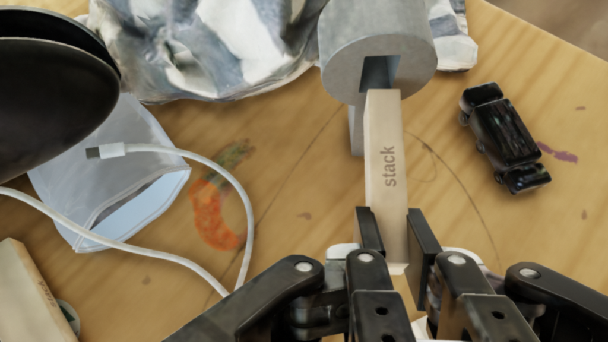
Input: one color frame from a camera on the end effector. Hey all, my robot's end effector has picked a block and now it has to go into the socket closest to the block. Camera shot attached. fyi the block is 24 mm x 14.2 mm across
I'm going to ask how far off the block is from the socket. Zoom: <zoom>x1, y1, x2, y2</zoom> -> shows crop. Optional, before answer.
<zoom>210, 0, 530, 320</zoom>
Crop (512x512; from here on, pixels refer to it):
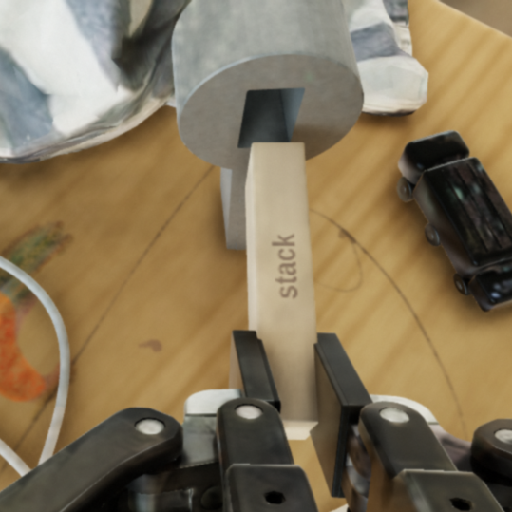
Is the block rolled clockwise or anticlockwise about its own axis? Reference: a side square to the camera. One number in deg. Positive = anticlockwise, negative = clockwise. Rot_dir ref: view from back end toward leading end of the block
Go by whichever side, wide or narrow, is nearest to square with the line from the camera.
-8
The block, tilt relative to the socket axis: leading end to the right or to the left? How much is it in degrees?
Right, 5°
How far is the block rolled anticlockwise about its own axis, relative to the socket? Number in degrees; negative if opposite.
2
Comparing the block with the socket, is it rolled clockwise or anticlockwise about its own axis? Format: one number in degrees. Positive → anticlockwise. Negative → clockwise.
2
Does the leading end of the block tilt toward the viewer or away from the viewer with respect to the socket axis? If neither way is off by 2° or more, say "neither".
neither
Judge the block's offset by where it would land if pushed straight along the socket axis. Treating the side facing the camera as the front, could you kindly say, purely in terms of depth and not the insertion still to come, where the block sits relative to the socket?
Behind it
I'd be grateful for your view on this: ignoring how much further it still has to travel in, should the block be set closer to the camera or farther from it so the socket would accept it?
closer
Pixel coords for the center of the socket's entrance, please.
(269, 119)
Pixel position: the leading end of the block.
(272, 165)
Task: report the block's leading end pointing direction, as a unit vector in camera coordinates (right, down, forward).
[0.03, -0.92, 0.39]
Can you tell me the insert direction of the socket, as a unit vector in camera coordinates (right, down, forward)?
[-0.04, -0.90, 0.43]
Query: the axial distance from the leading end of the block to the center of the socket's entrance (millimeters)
6.9 mm
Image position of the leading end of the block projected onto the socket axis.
(272, 140)
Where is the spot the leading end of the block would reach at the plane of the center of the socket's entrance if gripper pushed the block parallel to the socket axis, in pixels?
(270, 145)
